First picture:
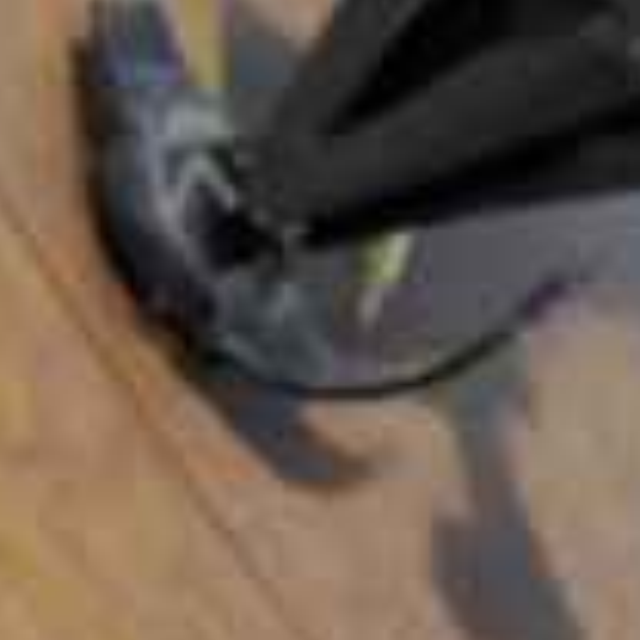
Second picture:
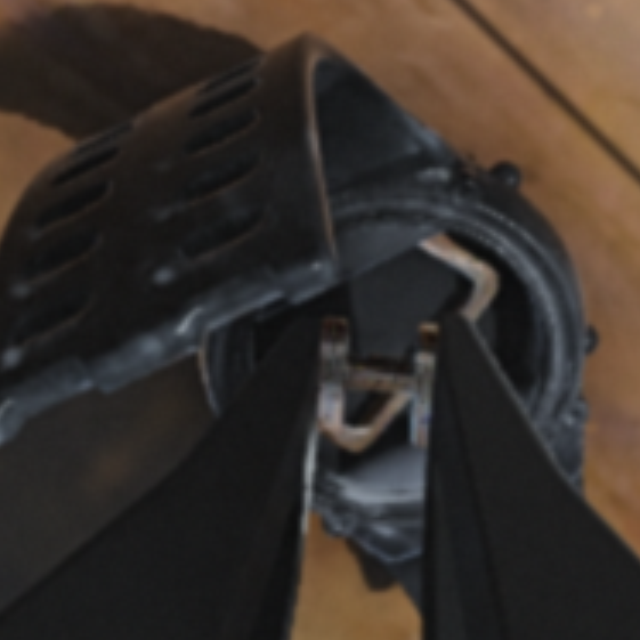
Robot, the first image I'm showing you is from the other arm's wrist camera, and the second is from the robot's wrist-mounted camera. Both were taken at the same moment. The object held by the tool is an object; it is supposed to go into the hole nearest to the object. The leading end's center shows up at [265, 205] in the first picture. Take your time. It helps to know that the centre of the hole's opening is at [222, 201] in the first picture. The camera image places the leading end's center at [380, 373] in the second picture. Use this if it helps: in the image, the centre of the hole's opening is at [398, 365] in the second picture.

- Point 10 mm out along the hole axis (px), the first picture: [265, 178]
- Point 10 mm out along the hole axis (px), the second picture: [405, 411]
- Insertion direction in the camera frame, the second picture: [-0.06, -0.25, 0.97]
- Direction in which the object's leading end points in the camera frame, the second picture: [0.05, -0.32, 0.95]
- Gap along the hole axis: 7.5 mm
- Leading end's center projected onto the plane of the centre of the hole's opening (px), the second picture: [376, 341]
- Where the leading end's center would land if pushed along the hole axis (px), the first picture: [233, 222]

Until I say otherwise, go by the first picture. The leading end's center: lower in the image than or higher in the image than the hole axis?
Lower

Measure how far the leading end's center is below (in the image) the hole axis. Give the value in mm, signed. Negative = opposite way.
4.2

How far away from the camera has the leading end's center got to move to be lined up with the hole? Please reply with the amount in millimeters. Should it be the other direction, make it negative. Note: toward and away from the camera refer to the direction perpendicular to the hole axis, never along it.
-0.4

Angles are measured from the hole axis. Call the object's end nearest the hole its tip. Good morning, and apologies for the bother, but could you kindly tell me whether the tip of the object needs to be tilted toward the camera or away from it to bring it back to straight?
Away

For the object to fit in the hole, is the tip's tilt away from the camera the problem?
No

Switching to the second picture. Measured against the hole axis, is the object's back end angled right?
No

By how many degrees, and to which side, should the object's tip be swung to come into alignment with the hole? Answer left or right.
7 degrees, left
